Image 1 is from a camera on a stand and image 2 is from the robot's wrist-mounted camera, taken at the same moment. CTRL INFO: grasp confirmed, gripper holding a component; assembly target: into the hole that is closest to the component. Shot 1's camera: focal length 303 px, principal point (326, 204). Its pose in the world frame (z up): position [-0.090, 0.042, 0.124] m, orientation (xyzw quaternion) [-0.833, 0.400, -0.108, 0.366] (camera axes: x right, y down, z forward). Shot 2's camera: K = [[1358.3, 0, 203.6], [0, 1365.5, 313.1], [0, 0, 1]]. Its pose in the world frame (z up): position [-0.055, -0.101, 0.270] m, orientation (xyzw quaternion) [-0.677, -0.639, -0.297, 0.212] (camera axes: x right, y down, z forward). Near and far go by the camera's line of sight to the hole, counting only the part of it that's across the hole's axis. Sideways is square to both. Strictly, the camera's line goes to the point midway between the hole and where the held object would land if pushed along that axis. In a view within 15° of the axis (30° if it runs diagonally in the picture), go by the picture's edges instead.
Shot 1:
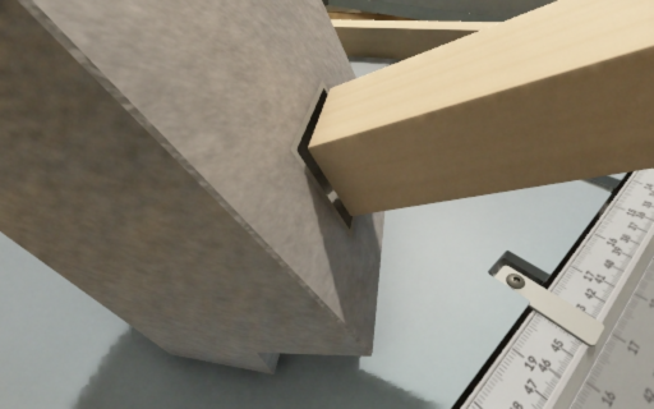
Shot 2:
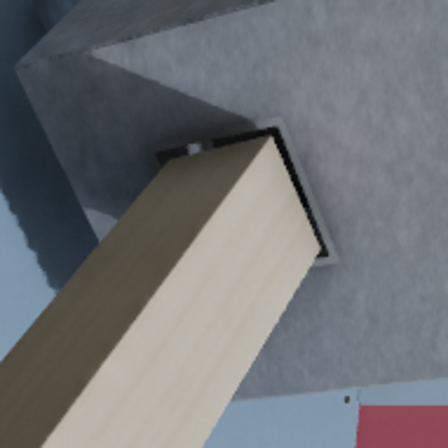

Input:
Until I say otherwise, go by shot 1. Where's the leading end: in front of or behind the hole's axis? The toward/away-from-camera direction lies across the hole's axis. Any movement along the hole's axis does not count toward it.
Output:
in front
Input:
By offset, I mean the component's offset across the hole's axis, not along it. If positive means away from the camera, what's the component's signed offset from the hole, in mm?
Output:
-1.9 mm
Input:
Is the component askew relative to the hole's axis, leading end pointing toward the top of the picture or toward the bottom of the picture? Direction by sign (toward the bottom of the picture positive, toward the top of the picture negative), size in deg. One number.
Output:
-2
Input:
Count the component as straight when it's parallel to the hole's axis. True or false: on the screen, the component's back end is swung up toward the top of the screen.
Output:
False
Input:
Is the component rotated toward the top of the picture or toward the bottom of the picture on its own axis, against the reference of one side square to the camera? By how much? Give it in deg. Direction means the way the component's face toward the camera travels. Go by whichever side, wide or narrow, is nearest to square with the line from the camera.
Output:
down, 34 deg
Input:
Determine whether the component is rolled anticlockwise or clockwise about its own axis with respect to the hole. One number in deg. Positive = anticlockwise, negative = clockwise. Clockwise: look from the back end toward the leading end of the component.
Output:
2
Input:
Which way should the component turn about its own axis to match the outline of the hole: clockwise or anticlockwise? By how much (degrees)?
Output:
clockwise, 2 deg
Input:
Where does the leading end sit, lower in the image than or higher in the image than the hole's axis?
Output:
higher
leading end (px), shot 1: (339, 152)
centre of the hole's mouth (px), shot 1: (336, 157)
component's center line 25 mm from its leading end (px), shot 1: (436, 125)
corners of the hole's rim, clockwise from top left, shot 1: (323, 87), (362, 161), (350, 230), (296, 150)
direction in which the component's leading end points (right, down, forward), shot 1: [-0.87, 0.16, 0.46]
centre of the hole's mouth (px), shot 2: (242, 204)
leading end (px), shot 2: (244, 203)
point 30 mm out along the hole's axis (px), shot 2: (189, 288)
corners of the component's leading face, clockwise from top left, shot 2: (168, 159), (271, 133), (321, 248), (219, 268)
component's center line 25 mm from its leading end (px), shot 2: (196, 271)
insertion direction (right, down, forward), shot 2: [0.35, -0.57, 0.74]
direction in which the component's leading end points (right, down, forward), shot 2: [0.38, -0.56, 0.74]
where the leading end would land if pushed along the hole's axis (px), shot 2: (248, 198)
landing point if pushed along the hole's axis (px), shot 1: (333, 154)
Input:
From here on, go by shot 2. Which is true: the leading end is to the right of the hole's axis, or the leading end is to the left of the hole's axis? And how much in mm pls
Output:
right, 0.4 mm
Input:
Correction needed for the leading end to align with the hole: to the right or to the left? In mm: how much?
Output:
left, 0.4 mm
